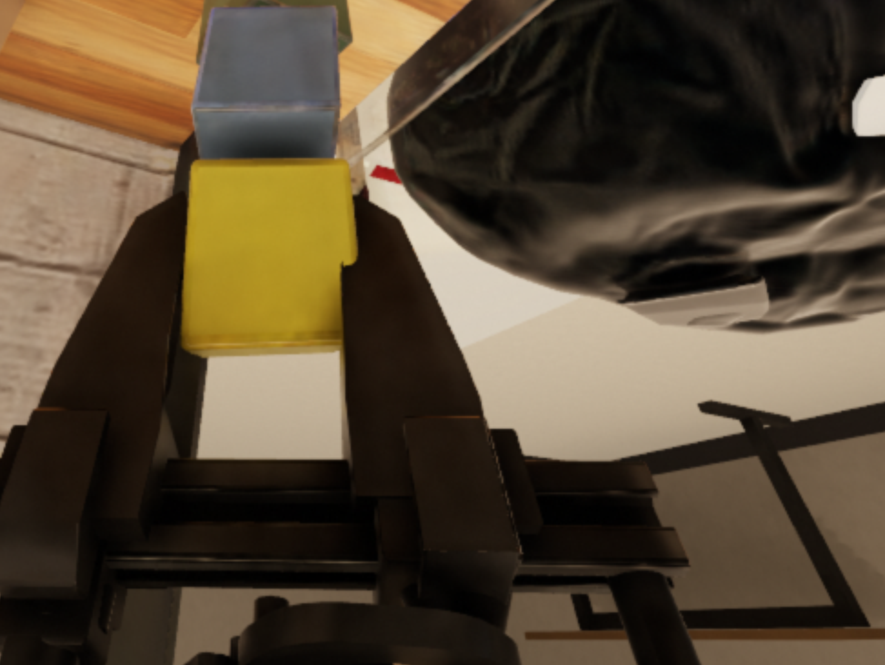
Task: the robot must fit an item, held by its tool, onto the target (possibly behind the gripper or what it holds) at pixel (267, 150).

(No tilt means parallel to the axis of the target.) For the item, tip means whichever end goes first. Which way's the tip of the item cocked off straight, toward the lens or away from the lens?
Toward
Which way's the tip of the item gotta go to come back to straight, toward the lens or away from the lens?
Away
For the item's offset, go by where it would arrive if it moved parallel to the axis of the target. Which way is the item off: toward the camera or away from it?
Away from the camera, 2 mm.
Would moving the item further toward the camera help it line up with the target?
Yes
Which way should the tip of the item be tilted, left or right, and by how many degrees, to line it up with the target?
Right, 2 degrees
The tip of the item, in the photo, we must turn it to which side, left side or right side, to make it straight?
right
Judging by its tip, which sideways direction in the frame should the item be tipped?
Right
